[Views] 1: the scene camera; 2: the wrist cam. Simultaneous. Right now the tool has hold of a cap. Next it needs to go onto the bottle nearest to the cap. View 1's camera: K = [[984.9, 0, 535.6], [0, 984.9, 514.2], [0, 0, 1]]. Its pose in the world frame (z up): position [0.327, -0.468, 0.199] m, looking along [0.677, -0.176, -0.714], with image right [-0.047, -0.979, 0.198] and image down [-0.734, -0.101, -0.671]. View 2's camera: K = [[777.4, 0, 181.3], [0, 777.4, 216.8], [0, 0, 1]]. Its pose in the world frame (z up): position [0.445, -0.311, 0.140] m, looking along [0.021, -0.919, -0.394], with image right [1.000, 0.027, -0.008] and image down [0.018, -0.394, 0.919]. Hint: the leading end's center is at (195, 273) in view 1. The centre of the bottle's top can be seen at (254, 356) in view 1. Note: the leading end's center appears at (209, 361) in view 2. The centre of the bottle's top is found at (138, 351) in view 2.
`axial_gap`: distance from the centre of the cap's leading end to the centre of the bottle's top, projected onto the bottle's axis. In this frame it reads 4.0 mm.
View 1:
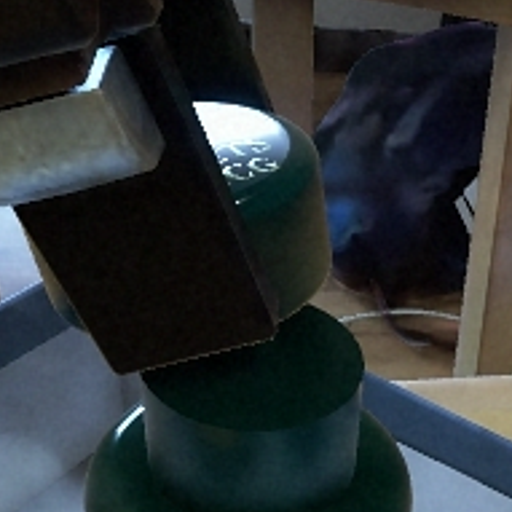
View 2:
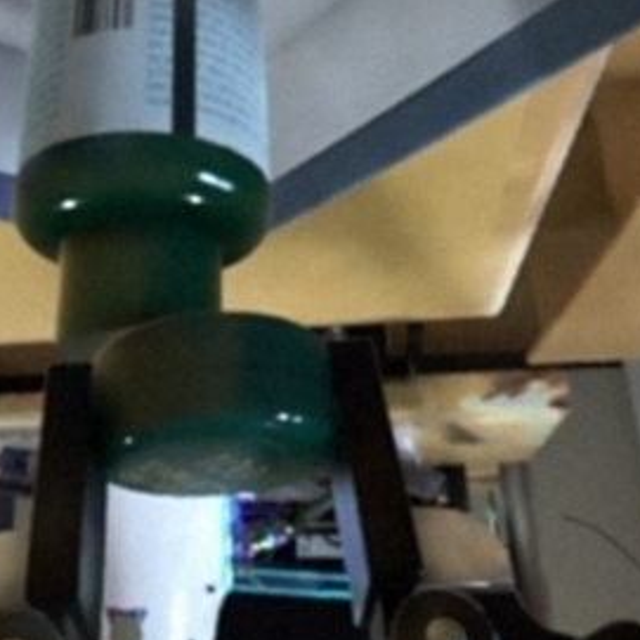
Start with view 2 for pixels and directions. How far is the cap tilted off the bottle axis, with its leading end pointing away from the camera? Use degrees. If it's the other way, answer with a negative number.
+10
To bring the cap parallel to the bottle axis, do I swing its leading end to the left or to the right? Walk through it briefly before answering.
Leading end at (209, 361)
10 mm back along its center line: (214, 419)
If it were straight, that would be at (210, 422)
The difference has a component of 3.6 px to the right
At about 6.12 px/mm, that's 3.6 / 6.12 = 0.6 mm
Its tail end leans asin(0.6 / 10) = 3° that way, so its leading end points to the left
Answer: right
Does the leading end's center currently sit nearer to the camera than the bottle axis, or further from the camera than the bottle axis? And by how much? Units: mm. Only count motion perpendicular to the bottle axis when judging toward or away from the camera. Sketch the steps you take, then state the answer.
View 2: leading end at (209, 361), bottle at (138, 351)
View 1: leading end at (195, 273), bottle at (254, 356)
Let g be the gap along the axis, d the offset away from view 2's camera, and s the offset to the right in view 2
s ≈ 12.5 mm
In view 2 it looks 1.5 mm out along the axis: 0.97 g + 0.23 d - 0.01 s = 1.5
In view 1 it looks -8.1 mm across the axis (right is positive): 0.99 d + 0.13 s = -8.1
Solving: g = 4.0 mm, d = -9.8 mm
Answer: nearer, 9.8 mm
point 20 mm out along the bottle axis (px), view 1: (253, 233)
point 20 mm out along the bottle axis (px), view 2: (135, 465)
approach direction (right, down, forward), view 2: [0.01, -0.92, 0.39]
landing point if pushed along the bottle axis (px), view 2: (209, 338)
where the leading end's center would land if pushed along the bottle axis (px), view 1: (196, 295)
